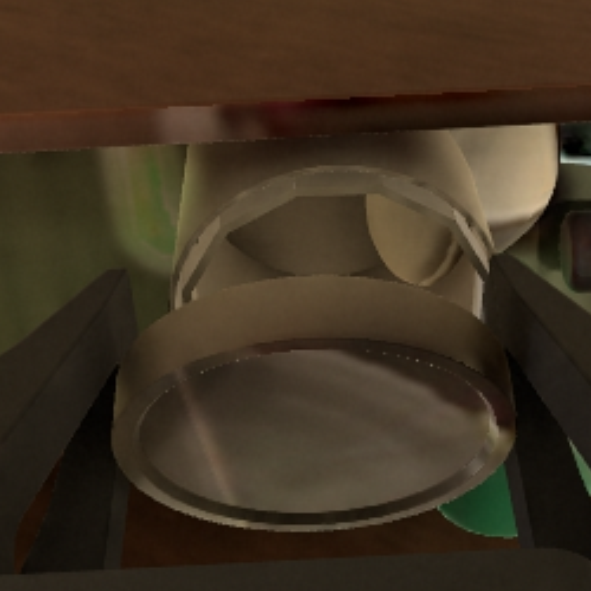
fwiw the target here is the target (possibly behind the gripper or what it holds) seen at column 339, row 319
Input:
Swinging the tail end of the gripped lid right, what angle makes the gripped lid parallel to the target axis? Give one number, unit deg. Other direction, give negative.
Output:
1.1
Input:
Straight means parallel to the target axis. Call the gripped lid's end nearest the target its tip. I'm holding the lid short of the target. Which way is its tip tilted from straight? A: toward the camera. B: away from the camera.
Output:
A
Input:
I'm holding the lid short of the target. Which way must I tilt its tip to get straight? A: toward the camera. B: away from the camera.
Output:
B
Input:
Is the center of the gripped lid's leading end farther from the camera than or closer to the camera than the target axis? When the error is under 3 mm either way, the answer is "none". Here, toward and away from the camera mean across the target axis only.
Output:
none
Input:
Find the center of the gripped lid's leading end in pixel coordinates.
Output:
(314, 389)
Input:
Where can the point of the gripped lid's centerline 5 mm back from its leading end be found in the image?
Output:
(316, 422)
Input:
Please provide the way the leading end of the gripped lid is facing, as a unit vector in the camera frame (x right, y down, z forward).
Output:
[-0.06, -0.80, 0.60]
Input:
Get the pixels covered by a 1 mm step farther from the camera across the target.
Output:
5.4
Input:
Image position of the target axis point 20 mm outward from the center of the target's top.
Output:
(347, 408)
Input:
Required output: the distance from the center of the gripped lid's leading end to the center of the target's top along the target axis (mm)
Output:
16
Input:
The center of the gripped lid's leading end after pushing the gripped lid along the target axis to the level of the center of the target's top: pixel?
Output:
(311, 319)
